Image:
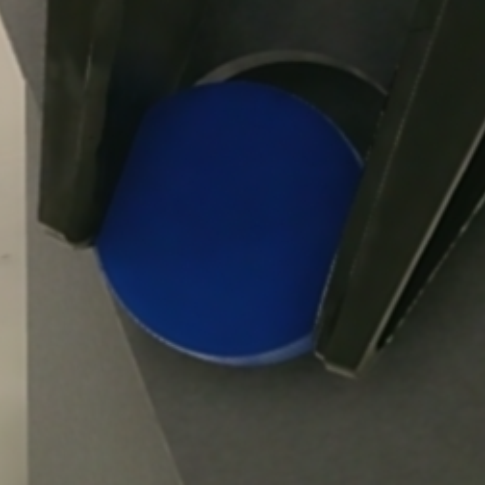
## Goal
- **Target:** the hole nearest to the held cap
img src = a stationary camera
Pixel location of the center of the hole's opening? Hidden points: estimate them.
[283, 186]

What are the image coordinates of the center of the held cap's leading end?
[244, 228]

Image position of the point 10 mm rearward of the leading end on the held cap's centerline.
[230, 218]

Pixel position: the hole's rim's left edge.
[146, 192]

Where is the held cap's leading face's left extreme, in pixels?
[111, 233]

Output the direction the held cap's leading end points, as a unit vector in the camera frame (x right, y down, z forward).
[0.31, 0.21, 0.93]

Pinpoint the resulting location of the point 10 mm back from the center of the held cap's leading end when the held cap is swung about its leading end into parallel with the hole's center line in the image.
[229, 220]

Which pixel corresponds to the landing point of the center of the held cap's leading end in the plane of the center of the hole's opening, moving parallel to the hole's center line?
[260, 239]

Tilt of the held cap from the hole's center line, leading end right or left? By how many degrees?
0 degrees

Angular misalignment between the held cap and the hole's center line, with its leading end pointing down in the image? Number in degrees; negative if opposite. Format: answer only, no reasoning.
1

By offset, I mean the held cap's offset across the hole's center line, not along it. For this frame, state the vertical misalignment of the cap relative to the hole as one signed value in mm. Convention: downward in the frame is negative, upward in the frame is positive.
-6.2 mm

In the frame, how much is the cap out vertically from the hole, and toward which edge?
6.2 mm, toward the bottom edge

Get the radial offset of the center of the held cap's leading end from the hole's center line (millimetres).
6.8 mm

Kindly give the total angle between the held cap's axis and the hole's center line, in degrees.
1 degree
